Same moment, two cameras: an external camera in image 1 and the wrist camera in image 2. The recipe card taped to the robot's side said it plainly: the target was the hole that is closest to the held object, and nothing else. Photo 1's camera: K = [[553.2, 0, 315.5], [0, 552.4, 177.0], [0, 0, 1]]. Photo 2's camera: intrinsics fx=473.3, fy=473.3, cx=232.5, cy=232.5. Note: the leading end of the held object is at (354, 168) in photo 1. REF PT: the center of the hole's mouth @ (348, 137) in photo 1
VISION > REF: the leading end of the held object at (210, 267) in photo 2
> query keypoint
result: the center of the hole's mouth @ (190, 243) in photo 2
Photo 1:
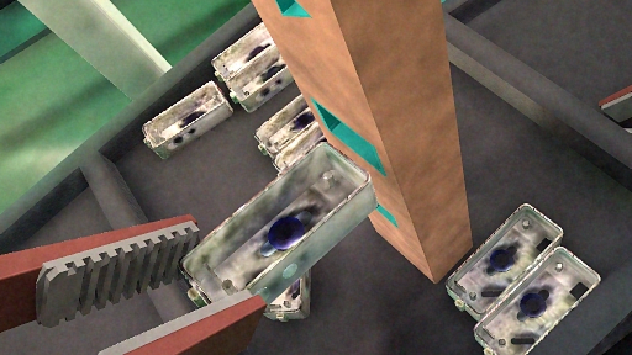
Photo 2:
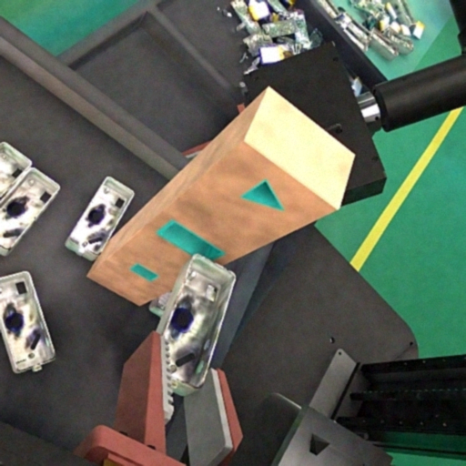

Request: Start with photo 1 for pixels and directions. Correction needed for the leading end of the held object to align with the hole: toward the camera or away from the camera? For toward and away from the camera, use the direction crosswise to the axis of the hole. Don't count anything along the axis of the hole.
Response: away
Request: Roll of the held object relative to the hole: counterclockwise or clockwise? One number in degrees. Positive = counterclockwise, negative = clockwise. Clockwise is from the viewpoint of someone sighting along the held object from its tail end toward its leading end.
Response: 5
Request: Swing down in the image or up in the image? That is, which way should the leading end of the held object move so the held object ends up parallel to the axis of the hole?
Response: up
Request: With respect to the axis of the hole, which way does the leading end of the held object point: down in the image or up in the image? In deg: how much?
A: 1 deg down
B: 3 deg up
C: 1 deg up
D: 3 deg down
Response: D
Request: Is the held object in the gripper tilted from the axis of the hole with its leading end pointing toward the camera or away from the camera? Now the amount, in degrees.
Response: away, 7 deg
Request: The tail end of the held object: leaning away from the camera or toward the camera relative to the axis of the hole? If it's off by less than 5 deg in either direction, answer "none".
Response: toward
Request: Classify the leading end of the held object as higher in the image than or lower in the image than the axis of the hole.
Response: lower
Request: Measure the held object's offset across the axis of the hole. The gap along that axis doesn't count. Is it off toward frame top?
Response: No
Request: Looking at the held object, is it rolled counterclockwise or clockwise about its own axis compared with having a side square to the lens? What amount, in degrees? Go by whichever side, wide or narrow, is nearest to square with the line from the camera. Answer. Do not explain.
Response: counterclockwise, 35 deg
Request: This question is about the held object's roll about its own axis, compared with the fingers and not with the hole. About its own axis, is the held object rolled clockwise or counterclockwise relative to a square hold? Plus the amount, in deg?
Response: counterclockwise, 9 deg
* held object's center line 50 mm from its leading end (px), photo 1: (225, 280)
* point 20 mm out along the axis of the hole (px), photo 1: (304, 180)
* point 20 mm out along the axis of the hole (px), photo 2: (173, 278)
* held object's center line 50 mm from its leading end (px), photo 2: (175, 366)
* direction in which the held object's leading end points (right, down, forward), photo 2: [0.26, -0.76, 0.60]
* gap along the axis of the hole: 8 mm
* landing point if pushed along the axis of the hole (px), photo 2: (216, 253)
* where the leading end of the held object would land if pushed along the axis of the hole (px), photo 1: (372, 151)
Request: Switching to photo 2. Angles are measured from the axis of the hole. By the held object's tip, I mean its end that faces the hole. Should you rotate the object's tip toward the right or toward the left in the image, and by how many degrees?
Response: Toward the right, 3°
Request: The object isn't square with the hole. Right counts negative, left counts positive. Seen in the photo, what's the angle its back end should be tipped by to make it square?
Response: 3°
